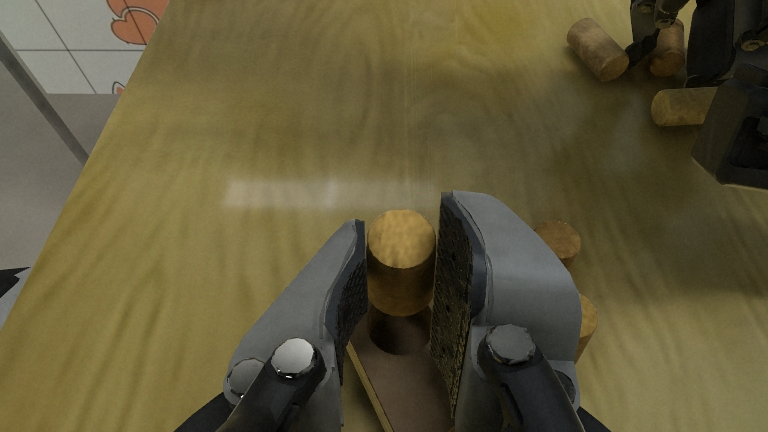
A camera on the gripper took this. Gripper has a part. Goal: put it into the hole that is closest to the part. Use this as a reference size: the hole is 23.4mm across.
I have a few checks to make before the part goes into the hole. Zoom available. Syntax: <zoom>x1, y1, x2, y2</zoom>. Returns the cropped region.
<zoom>280, 190, 490, 400</zoom>
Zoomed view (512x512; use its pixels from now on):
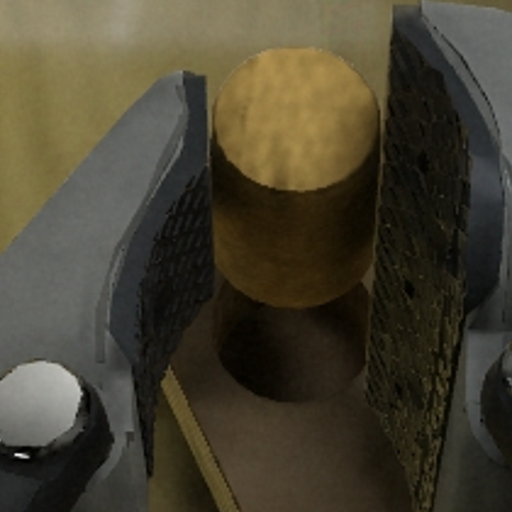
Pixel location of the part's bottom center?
(293, 225)
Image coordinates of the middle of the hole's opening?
(293, 322)
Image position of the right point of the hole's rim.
(377, 323)
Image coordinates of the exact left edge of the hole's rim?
(210, 320)
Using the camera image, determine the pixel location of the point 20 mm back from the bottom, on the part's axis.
(295, 157)
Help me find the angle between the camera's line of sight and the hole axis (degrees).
24
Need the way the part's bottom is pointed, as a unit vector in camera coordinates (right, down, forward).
[0.02, 0.50, 0.86]
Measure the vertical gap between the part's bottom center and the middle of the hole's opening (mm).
22
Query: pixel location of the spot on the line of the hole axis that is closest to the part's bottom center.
(294, 251)
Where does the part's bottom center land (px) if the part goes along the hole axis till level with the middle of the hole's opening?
(292, 297)
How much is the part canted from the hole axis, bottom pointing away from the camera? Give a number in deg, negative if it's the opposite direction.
6
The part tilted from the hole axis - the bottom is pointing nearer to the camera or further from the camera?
further
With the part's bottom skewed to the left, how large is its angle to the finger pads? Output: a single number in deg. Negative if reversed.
1
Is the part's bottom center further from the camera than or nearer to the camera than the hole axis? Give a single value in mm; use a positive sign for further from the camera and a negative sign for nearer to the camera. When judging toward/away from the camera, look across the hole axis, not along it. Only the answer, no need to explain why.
4
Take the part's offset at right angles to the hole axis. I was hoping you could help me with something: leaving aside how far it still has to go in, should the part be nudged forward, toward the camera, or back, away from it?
forward
